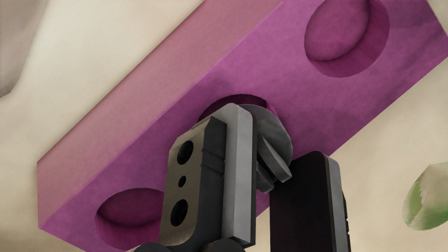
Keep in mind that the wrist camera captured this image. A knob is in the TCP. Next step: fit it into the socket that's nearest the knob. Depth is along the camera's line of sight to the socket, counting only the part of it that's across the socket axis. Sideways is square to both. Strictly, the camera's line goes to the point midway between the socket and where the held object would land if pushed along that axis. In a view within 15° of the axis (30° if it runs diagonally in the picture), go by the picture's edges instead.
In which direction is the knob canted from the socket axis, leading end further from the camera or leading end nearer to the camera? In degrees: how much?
nearer, 1°

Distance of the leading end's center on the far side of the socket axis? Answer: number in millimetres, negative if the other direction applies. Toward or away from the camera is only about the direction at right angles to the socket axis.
-2.1
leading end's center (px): [241, 140]
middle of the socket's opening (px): [238, 132]
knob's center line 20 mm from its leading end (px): [261, 184]
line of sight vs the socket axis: 40°
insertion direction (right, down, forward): [-0.29, -0.55, 0.79]
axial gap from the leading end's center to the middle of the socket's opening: 6.4 mm
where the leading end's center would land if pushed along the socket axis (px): [235, 128]
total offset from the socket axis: 2.1 mm
